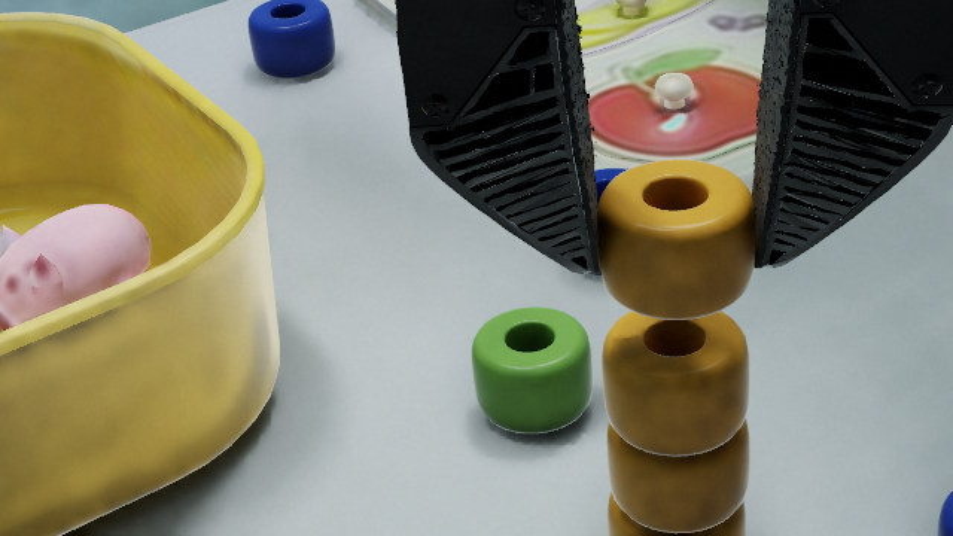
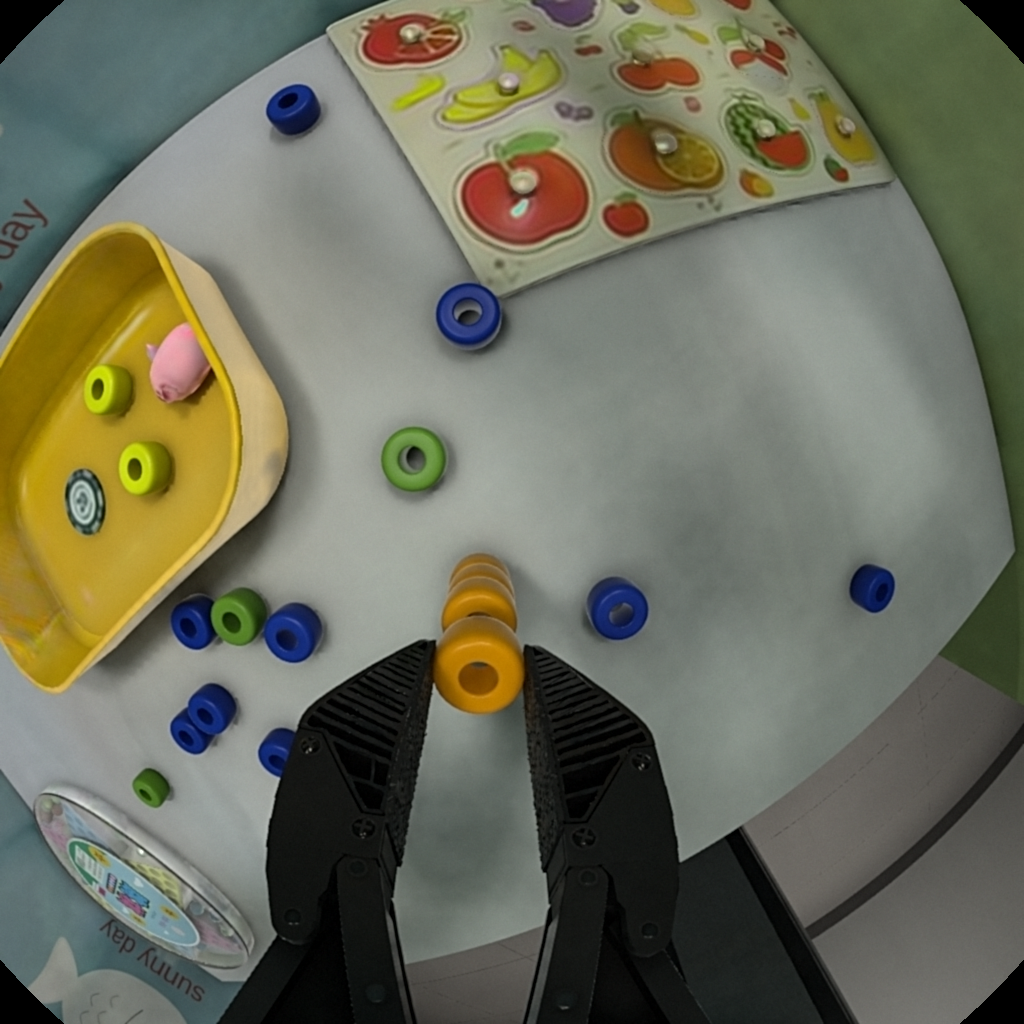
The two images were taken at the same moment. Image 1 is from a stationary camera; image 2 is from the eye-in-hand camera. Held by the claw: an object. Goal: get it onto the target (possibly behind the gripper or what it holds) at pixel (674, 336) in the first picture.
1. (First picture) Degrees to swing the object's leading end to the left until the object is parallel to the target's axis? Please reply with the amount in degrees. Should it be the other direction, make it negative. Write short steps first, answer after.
Leading end at (676, 282)
10 mm back along its center line: (676, 236)
If it were straight, that would be at (675, 236)
The difference has a component of 0.4 px to the right
At about 5.6 px/mm, that's 0.4 / 5.6 = 0.1 mm
Its rear end leans asin(0.1 / 10) = 1° that way, so its leading end points to the left
Final answer: -1
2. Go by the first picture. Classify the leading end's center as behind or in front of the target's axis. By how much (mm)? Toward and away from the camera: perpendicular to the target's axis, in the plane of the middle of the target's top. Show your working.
The first picture: leading end at (676, 282), target at (674, 336)
The second picture: leading end at (479, 651), target at (478, 627)
Let g be the gap along the axis, d the offset away from the first picture's camera, and s the offset to the right in the first picture
s ≈ 0.7 mm
In the first picture it looks 9.9 mm out along the axis: 0.81 g + 0.59 d = 9.9
In the second picture it looks 8.0 mm out along the axis: 0.4 g - 0.91 d + 0.01 s = 8.0
Solving: g = 14.1 mm, d = -2.6 mm
Final answer: in front, 2.6 mm
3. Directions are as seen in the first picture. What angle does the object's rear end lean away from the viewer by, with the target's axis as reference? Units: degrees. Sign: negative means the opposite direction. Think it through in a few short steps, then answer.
Leading end at (676, 282)
10 mm back along its center line: (676, 236)
If it were straight, that would be at (675, 236)
The difference has a component of 0.2 px away from the viewer
At about 3.02 px/mm, that's 0.2 / 3.02 = 0.1 mm
Its rear end leans asin(0.1 / 10) = 1° that way, so its leading end points toward the viewer
Final answer: 1
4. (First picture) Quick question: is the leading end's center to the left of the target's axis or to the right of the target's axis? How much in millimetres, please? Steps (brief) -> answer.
Leading end at (676, 282), target at (674, 336)
Gap along the axis ≈ 14.1 mm
Pushed straight on, it lands at (678, 344)
Its miss has a component of 3.8 px to the right
Scale that way ≈ 5.34 px/mm
Offset = 3.8 / 5.34 = 0.7 mm
Final answer: right, 0.7 mm
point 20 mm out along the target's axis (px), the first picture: (672, 248)
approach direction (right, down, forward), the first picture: [0.09, 0.83, 0.55]
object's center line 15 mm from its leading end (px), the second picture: (478, 673)
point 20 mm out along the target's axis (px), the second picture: (477, 652)
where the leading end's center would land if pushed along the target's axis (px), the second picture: (480, 633)
